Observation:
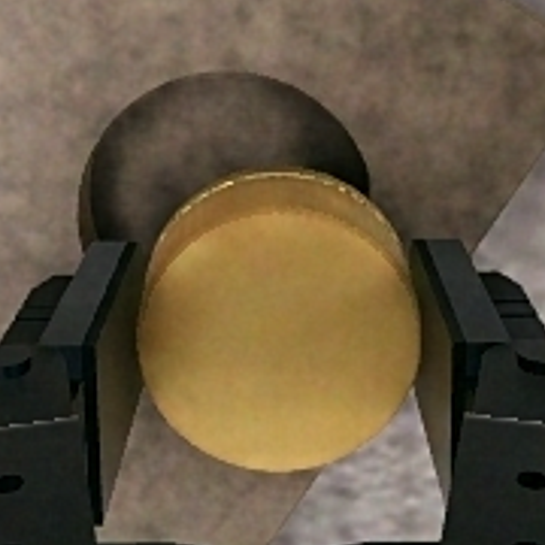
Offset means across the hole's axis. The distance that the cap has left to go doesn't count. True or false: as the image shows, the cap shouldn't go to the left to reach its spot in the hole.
False
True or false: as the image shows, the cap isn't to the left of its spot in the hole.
True
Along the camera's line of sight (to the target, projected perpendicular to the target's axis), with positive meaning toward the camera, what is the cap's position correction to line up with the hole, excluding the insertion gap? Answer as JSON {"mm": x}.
{"mm": 10}
